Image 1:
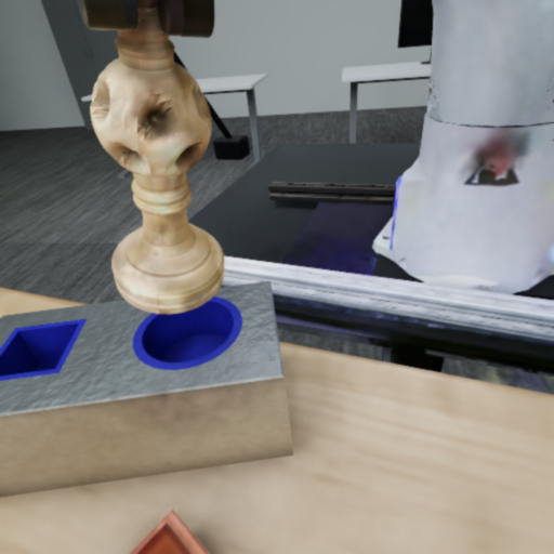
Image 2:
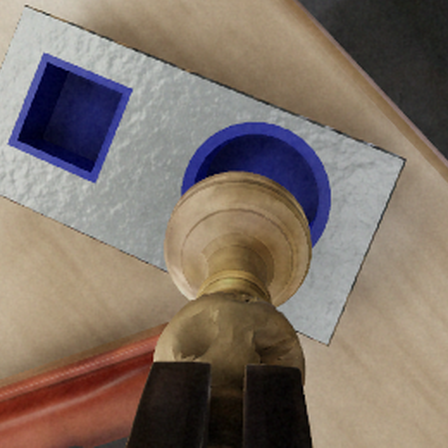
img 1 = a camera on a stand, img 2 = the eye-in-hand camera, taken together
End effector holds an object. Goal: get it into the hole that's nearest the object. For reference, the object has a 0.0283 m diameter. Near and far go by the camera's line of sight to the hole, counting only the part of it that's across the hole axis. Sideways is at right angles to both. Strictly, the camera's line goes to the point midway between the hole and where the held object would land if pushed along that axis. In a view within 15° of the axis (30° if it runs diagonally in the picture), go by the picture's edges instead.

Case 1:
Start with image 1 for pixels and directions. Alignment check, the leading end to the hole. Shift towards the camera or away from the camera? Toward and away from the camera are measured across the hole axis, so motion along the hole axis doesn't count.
Away

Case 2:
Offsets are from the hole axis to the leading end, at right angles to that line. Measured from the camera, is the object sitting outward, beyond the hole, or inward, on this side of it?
Inward

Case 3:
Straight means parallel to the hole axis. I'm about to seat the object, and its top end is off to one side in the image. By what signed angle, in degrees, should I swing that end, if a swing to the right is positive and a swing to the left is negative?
-7°

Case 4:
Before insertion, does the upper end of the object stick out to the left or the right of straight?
right

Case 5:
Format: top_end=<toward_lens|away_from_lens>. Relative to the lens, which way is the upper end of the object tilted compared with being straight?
top_end=toward_lens

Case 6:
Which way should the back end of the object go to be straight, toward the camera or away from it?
Away from the camera, by 16°.

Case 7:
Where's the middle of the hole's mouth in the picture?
(188, 328)

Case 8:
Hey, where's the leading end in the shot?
(171, 274)

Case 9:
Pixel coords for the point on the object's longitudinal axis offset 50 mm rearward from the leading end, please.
(152, 80)

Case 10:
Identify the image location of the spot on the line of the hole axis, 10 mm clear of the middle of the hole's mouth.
(181, 303)

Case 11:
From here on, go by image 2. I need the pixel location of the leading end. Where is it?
(238, 236)

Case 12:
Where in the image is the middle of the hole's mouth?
(254, 197)

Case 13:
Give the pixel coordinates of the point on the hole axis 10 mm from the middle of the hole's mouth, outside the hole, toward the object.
(249, 201)

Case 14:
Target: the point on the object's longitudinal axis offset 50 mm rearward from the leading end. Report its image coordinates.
(229, 402)

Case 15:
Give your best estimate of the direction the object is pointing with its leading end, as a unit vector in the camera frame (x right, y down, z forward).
[0.06, -0.27, 0.96]

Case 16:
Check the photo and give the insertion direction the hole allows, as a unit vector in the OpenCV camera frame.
[0.17, 0.03, 0.98]

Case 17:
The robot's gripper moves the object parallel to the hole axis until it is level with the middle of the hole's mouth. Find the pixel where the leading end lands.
(251, 220)

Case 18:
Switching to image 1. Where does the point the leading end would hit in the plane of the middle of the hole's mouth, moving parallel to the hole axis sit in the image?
(191, 339)

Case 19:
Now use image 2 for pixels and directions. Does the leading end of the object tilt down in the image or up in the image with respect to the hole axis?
Up

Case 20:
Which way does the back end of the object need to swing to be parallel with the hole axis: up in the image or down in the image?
Up

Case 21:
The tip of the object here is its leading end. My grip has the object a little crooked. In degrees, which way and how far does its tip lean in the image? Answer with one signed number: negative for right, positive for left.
6°

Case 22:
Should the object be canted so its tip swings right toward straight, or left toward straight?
Right
